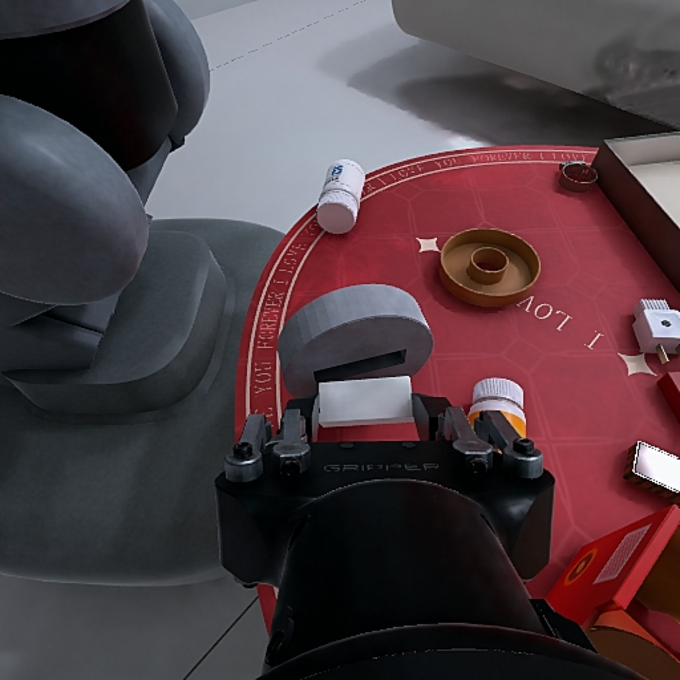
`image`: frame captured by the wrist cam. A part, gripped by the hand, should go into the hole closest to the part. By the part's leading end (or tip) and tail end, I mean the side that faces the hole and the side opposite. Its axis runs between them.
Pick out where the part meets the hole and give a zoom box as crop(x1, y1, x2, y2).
crop(260, 340, 430, 510)
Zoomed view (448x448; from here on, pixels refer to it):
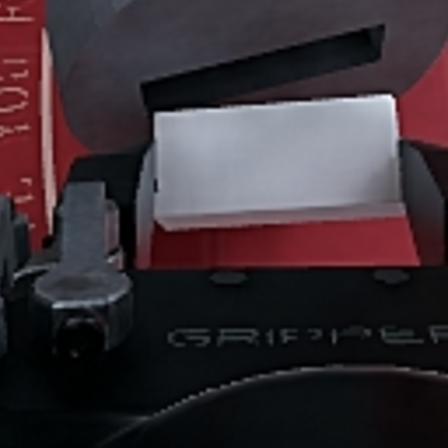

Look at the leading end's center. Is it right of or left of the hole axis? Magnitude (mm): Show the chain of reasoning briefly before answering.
Leading end at [275, 111], hole at [264, 71]
Gap along the axis ≈ 10.2 mm
Pushed straight in, it lands at [261, 71]
Its miss has a component of 3.0 px left
Scale that way ≈ 4.65 px/mm
Offset = 3.0 / 4.65 = 0.6 mm
=> Left, 0.6 mm

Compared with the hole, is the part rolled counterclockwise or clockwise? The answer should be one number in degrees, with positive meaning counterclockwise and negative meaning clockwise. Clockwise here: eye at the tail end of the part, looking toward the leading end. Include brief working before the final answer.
Across its leading end, its midline runs from [159, 120] to [394, 102]
Matched to the hole, that would run from [156, 113] to [394, 109]
So it's rolled about 10° counterclockwise
=> 10

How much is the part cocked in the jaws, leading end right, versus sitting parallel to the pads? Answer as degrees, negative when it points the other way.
0

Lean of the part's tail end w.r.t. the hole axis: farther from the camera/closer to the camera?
Farther

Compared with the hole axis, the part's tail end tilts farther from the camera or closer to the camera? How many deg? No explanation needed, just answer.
Farther, 8 deg

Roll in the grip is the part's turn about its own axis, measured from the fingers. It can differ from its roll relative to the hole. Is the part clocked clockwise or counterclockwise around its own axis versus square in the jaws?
Counterclockwise

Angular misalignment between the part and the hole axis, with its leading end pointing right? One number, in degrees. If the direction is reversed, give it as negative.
16

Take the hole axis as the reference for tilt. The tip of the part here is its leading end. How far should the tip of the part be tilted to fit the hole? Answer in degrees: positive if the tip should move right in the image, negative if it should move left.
-16°

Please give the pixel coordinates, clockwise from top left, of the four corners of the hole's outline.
[139, 83], [386, 23], [380, 60], [146, 118]

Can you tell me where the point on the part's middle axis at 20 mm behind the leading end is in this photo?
[278, 205]

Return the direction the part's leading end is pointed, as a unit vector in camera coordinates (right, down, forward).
[-0.01, -0.91, 0.42]

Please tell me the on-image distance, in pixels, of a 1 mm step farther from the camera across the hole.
2.4

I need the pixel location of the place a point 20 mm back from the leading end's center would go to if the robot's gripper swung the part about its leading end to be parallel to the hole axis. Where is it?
[303, 195]
